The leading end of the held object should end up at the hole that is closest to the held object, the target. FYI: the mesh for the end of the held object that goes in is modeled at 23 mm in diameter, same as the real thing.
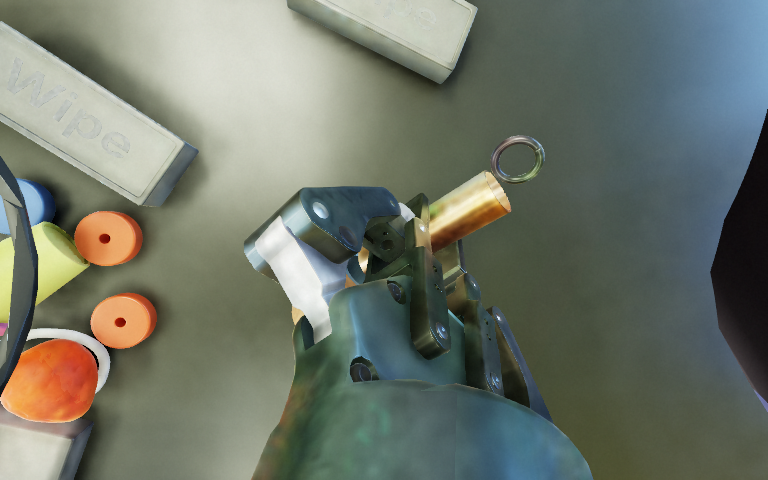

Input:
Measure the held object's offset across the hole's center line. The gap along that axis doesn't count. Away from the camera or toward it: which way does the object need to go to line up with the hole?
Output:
toward
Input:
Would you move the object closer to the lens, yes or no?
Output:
Yes
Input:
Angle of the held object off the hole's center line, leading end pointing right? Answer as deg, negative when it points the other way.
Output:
-19
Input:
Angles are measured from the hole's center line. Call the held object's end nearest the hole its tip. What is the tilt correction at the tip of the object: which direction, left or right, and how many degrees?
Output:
Right, 19°
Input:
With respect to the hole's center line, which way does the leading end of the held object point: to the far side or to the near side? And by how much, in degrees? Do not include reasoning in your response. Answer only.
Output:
6° to the far side
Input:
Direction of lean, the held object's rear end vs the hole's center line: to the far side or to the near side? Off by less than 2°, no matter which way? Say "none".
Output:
Near side
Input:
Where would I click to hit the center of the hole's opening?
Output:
(368, 273)
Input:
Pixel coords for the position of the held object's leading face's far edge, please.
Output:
(379, 255)
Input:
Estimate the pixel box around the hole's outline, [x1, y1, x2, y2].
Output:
[346, 255, 388, 291]
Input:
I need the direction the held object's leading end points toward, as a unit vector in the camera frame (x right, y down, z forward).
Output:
[-0.73, 0.45, 0.52]
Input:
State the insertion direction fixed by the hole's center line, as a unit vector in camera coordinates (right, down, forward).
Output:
[-0.53, 0.72, 0.45]
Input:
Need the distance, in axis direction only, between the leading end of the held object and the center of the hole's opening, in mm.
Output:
4.1
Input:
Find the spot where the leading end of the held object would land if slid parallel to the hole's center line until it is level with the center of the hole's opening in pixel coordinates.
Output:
(368, 269)
